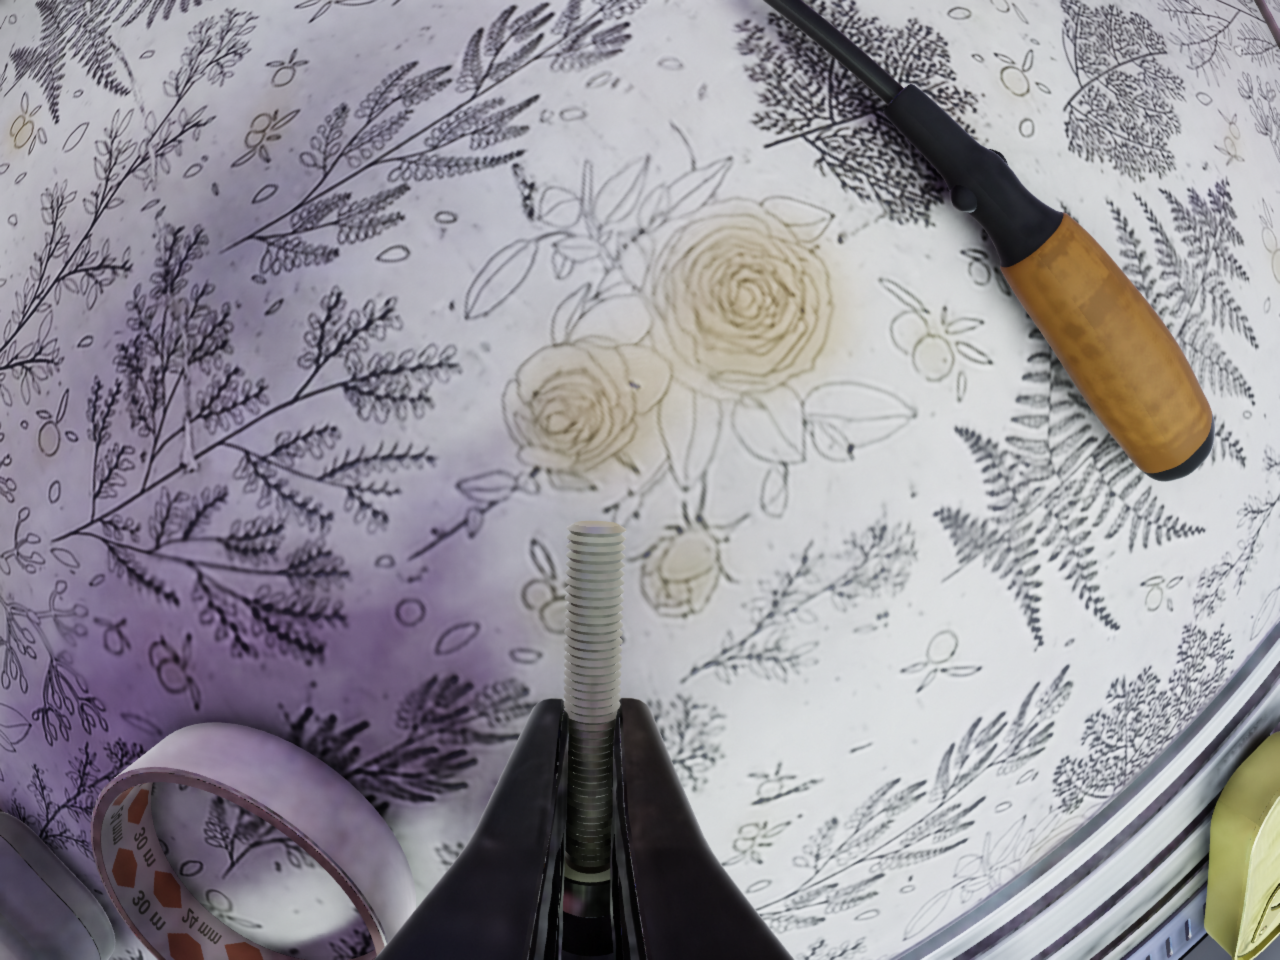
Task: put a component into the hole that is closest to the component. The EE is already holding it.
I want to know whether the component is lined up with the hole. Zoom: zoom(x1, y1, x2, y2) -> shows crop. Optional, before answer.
zoom(320, 480, 800, 960)
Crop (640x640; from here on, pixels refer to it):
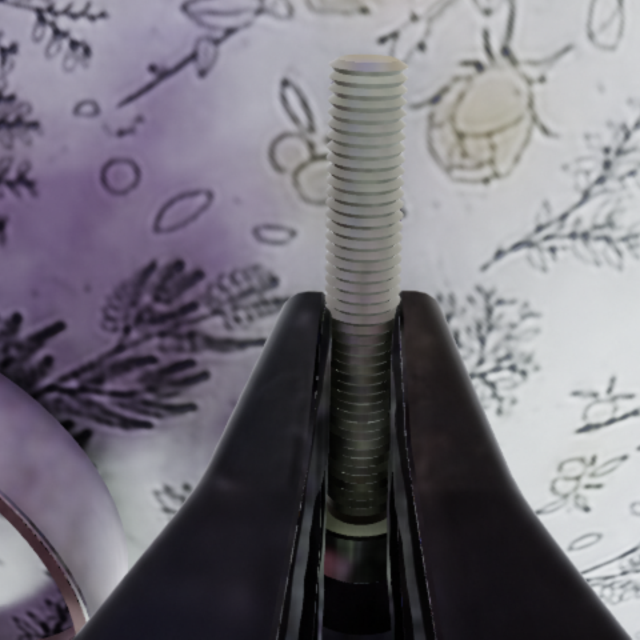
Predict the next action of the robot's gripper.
It's lined up and straight, so guide it straight in.
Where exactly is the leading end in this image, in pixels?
(359, 553)
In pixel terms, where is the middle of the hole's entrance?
(360, 593)
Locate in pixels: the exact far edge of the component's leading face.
(359, 523)
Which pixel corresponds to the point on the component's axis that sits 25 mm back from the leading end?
(361, 389)
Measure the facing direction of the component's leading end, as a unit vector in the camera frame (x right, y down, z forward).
[-0.04, 1.00, 0.08]
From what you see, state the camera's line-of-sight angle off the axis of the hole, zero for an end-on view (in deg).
46
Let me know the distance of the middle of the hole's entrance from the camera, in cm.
12.2 cm
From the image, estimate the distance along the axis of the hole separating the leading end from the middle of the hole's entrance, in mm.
6.9
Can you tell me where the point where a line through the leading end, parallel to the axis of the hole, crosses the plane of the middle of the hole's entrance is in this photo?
(359, 591)
